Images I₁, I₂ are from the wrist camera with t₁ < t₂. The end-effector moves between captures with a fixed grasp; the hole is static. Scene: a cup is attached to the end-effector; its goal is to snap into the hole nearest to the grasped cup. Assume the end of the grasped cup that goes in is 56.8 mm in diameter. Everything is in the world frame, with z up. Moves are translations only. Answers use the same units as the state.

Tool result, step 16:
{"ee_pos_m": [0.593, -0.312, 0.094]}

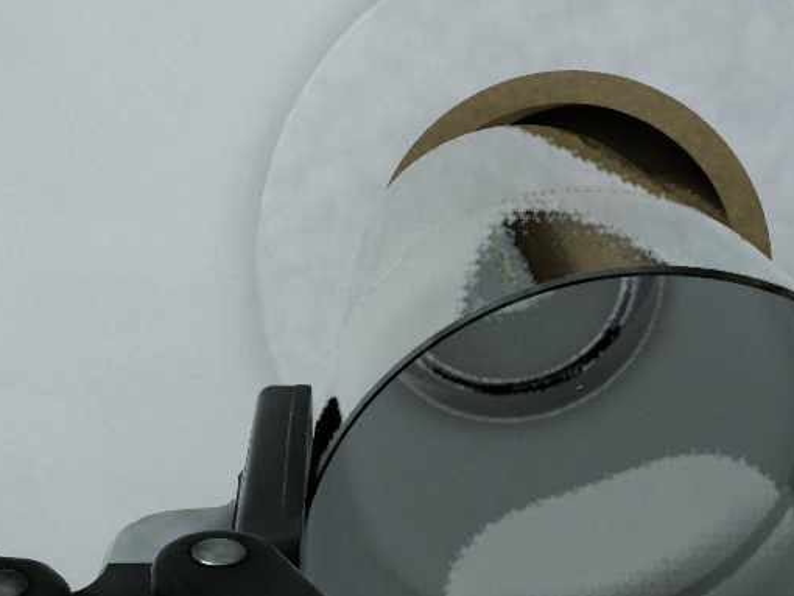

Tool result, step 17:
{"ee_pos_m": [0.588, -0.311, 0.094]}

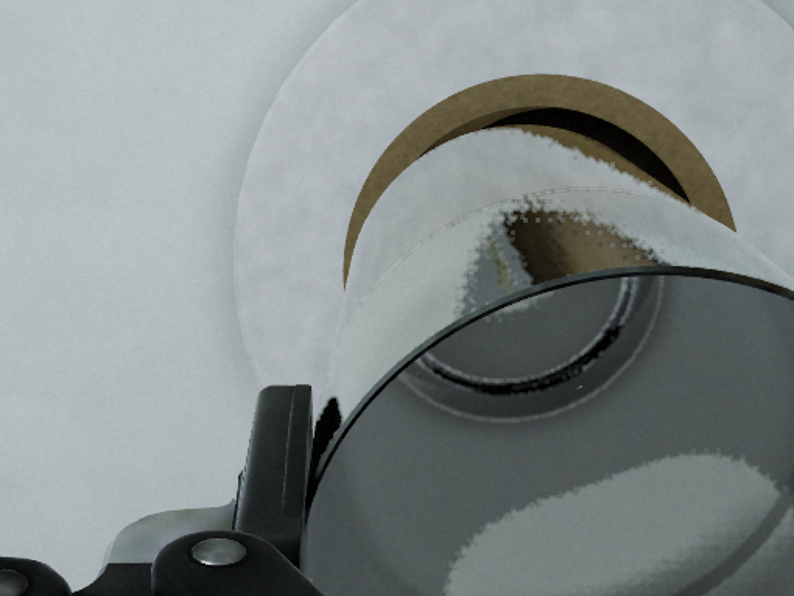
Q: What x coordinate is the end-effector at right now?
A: 0.588

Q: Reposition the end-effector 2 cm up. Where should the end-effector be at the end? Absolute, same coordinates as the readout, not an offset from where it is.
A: [0.588, -0.311, 0.114]

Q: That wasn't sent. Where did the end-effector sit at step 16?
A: [0.593, -0.312, 0.094]
